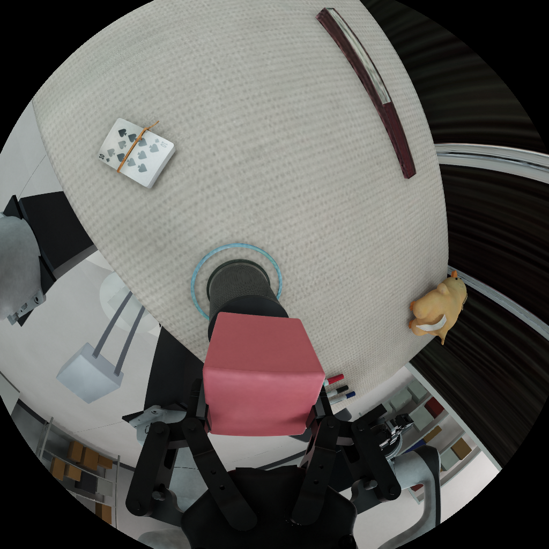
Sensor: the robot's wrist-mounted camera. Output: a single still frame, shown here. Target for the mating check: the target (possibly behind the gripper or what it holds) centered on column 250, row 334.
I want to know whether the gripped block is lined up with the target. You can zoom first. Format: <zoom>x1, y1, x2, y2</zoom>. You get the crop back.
<zoom>140, 230, 370, 460</zoom>
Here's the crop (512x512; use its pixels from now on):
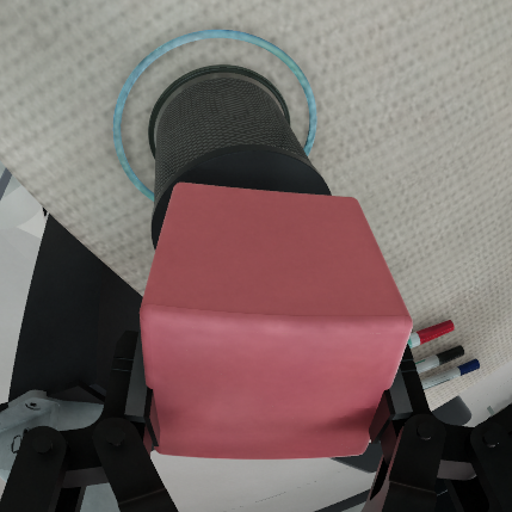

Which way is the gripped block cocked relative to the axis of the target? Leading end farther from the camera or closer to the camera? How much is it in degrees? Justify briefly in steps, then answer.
If it were straight, the gripped block would be seen about 46° from end-on
It's seen about 38° from end-on
Its back end leans 46 - 38 = 8° closer to the camera, so its leading end points farther from the camera
Answer: 8 degrees farther

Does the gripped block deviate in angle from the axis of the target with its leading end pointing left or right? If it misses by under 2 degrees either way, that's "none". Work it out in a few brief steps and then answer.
Leading end at (261, 266)
50 mm back along its center line: (268, 363)
If it were straight, that would be at (295, 370)
The difference has a component of 22.9 px left
At about 3.21 px/mm, that's 22.9 / 3.21 = 7.1 mm
Its back end leans asin(7.1 / 50) = 8° that way, so its leading end points right
Answer: Right

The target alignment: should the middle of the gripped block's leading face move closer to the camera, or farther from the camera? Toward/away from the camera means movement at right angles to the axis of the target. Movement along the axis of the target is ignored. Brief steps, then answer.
Leading end at (261, 266), target at (245, 232)
Gap along the axis ≈ 29.1 mm
Pushed straight on, it lands at (248, 221)
Its miss has a component of 9.5 px closer to the camera
Scale that way ≈ 1.7 px/mm
Offset = 9.5 / 1.7 = 5.6 mm
Answer: Farther

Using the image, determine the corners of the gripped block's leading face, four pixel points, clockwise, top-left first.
(175, 179), (364, 195), (331, 329), (173, 320)

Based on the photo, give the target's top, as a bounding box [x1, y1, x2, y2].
[151, 151, 335, 295]

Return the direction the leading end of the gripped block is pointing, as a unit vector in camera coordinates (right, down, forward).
[-0.11, -0.30, 0.95]
